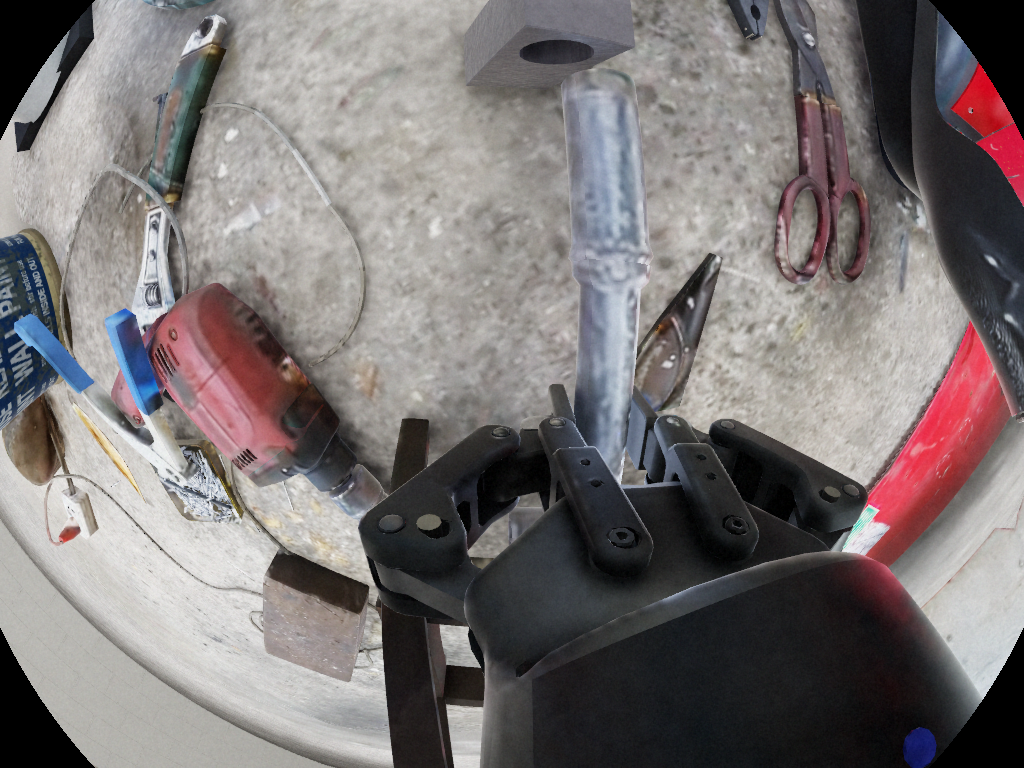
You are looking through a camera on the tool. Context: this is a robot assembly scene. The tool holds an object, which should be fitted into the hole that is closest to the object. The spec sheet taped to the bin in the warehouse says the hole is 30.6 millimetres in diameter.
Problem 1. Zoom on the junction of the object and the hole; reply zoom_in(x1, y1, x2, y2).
zoom_in(410, 0, 830, 420)
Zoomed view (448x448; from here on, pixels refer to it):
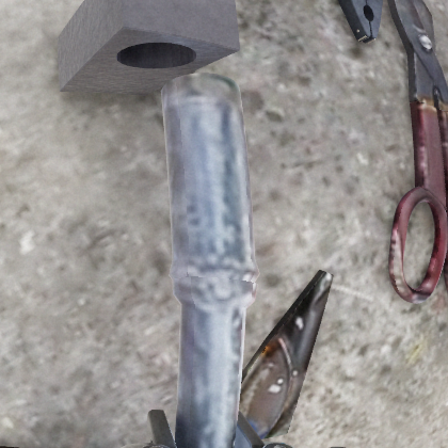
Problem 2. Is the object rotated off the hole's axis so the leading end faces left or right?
left
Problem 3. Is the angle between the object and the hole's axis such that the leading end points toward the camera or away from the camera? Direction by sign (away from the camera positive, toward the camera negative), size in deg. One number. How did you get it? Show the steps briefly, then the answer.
If it were straight, the object would be seen about 74° from end-on
It's seen about 61° from end-on
Its tail end leans 74 - 61 = 13° toward the camera, so its leading end points away from the camera
=> 13
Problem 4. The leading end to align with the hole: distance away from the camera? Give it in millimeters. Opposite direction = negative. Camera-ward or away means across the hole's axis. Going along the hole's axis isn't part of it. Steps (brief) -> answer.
Leading end at [200, 92], hole at [156, 56]
Gap along the axis ≈ 16.2 mm
Pushed straight in, it lands at [197, 55]
Its miss has a component of 1.0 px toward the camera
Scale that way ≈ 0.86 px/mm
Offset = 1.0 / 0.86 = 1.2 mm
=> 1.2
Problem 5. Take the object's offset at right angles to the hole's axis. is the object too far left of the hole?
no
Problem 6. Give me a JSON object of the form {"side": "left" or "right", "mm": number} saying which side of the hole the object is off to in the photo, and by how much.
{"side": "right", "mm": 15.6}
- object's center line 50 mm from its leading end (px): [212, 213]
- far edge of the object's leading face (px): [199, 108]
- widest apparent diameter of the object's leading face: 79 px
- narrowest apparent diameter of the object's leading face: 36 px
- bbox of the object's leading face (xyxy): [160, 72, 239, 108]
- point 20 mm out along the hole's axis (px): [159, 102]
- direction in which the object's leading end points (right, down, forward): [-0.05, -0.97, -0.24]
